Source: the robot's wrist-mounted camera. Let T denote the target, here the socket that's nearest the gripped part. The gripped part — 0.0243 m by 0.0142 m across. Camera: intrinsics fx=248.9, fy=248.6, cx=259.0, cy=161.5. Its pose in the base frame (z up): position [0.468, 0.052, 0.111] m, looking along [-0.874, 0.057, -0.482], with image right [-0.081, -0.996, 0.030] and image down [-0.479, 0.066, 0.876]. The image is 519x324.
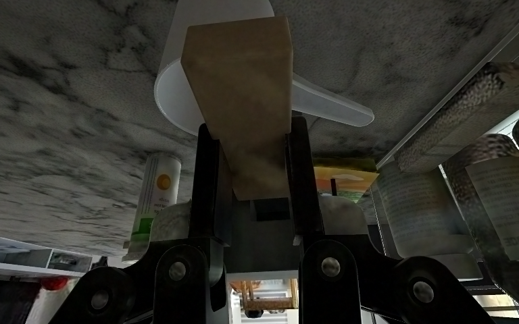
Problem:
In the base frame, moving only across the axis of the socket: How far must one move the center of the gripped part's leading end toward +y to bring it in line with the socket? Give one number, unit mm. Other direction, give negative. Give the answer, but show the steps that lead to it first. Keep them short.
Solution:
Move to the right ≈ 5.3 mm, along [0.00, -1.00, -0.07]
Move further from the camera ≈ -7.7 mm, along [0.00, 0.07, -1.00]
y: 5.3 × -1.0 + -7.7 × 0.07 = -5.8 mm
So: -5.8
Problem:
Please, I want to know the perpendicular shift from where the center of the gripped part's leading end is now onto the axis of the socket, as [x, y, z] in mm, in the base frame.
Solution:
[0.0, -5.8, 7.3]
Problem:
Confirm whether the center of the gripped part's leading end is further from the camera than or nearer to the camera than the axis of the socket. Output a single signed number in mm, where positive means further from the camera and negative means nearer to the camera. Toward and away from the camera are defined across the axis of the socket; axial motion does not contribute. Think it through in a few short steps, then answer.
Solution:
Leading end at (262, 185), socket at (276, 204)
Gap along the axis ≈ 7.0 mm
Pushed straight in, it lands at (263, 191)
Its miss has a component of 14.6 px further from the camera
Scale that way ≈ 1.9 px/mm
Offset = 14.6 / 1.9 = 7.7 mm
So: 7.7
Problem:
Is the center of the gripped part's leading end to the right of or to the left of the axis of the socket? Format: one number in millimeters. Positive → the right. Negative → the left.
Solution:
-5.3
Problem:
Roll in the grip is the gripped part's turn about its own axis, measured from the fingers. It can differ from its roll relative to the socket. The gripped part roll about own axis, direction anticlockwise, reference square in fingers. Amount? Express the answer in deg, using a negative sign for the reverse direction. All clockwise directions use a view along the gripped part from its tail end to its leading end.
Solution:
1
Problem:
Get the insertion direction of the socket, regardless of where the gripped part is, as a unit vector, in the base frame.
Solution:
[-1.00, 0.00, 0.00]
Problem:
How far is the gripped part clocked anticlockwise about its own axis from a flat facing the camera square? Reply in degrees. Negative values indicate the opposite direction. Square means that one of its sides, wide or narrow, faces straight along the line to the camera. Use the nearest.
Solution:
-7
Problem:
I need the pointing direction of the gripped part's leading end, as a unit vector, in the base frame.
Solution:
[-1.00, -0.01, 0.06]
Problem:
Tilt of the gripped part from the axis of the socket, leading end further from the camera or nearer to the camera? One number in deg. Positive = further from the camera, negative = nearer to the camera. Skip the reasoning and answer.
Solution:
-3
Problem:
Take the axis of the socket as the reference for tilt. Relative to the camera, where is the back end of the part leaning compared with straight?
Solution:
Away from the camera
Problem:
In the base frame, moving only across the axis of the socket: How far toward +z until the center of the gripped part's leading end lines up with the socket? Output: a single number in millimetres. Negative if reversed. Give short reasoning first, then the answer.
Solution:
Move to the right ≈ 5.3 mm, along [0.00, -1.00, -0.07]
Move further from the camera ≈ -7.7 mm, along [0.00, 0.07, -1.00]
z: 5.3 × -0.07 + -7.7 × -1.0 = 7.3 mm
So: 7.3
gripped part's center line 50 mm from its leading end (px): (249, 113)
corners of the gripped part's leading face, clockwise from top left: (237, 174), (286, 171), (289, 197), (237, 201)
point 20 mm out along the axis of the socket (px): (275, 188)
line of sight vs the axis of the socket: 19°
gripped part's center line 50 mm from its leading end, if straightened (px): (251, 121)
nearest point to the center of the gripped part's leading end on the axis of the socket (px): (275, 199)
